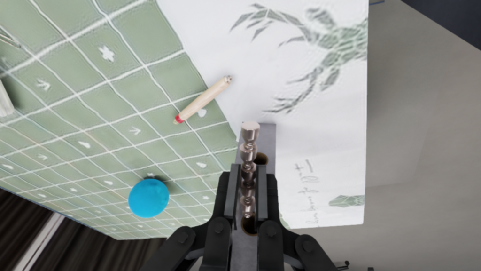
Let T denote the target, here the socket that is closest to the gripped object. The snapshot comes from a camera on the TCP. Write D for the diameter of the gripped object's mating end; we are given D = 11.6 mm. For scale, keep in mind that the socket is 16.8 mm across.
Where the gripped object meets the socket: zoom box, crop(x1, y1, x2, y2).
crop(190, 170, 290, 270)
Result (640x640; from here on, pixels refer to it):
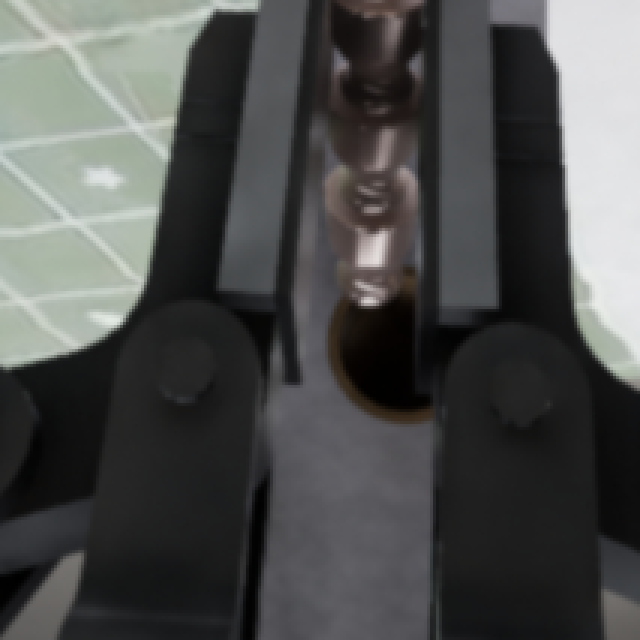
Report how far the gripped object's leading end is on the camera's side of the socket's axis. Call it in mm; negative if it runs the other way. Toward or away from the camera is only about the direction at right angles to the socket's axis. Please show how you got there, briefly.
Leading end at [369, 282], socket at [404, 341]
Gap along the axis ≈ 8.6 mm
Pushed straight in, it lands at [370, 310]
Its miss has a component of 31.7 px away from the camera
Scale that way ≈ 7.82 px/mm
Offset = 31.7 / 7.82 = 4.1 mm
Final answer: -4.1
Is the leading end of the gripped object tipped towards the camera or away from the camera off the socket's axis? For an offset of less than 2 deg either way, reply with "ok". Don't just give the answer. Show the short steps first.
Leading end at [369, 282]
30 mm back along its center line: [373, 102]
If it were straight, that would be at [363, 165]
The difference has a component of 68.7 px away from the camera
At about 8.13 px/mm, that's 68.7 / 8.13 = 8.5 mm
Its tail end leans asin(8.5 / 30) = 16° that way, so its leading end points towards the camera
Final answer: Towards
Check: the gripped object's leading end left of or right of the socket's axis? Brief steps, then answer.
Leading end at [369, 282], socket at [404, 341]
Gap along the axis ≈ 8.6 mm
Pushed straight in, it lands at [370, 310]
Its miss has a component of 33.0 px left
Scale that way ≈ 7.8 px/mm
Offset = 33.0 / 7.8 = 4.2 mm
Final answer: Left
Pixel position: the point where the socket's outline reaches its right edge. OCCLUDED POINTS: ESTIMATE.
[471, 341]
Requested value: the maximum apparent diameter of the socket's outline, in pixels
135 px
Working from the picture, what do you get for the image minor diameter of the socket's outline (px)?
131 px
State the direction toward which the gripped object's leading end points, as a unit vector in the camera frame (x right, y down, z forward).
[0.00, 0.87, 0.50]
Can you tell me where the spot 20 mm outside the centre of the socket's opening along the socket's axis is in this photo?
[404, 274]
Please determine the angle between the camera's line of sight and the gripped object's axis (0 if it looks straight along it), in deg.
40 deg
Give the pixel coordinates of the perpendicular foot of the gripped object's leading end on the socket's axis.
[404, 314]
